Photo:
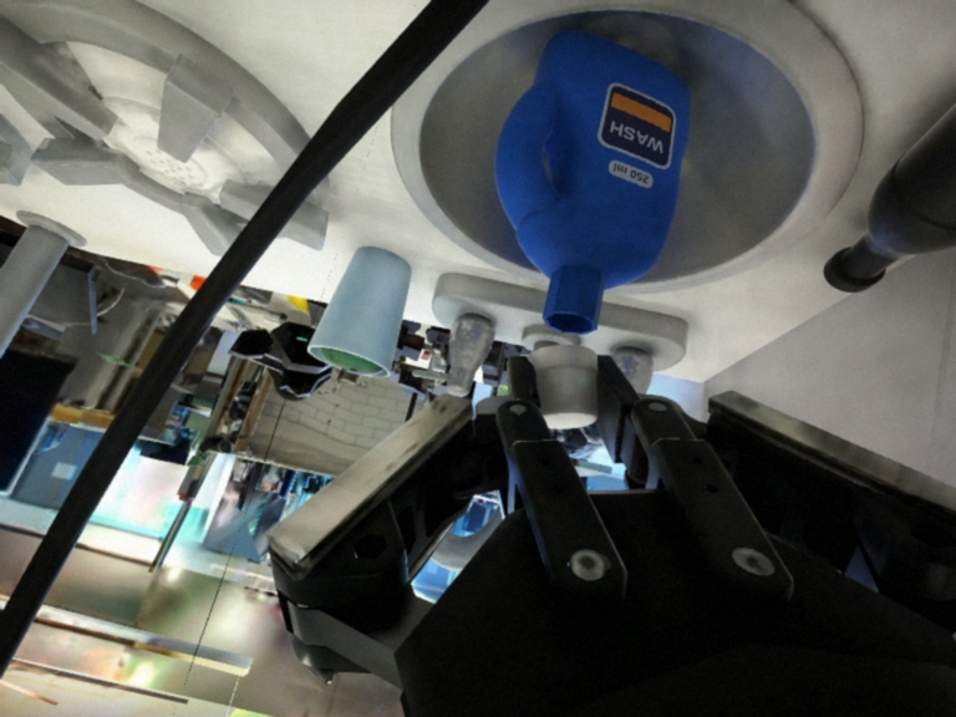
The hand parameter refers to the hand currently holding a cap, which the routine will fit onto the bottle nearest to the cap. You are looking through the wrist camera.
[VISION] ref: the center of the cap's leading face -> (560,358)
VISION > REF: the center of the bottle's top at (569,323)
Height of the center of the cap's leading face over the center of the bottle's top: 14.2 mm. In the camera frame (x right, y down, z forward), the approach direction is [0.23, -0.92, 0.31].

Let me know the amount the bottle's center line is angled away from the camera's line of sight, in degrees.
66°
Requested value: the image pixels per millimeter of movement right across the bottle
2.8
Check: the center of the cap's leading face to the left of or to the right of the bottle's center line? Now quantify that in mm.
Left, 0.7 mm
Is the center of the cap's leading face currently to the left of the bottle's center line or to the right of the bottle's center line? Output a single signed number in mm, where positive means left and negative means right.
0.7
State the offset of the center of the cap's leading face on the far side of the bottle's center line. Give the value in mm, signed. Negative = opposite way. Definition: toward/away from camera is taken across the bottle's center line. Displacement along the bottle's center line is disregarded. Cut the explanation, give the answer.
-0.4
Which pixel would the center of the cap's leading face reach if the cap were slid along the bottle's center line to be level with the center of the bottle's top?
(567,323)
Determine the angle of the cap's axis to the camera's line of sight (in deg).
67°
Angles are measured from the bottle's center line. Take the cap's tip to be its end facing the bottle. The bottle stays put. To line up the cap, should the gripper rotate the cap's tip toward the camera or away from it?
Rotate the tip 4° toward the camera.
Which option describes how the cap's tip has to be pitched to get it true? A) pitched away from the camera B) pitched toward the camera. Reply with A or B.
B
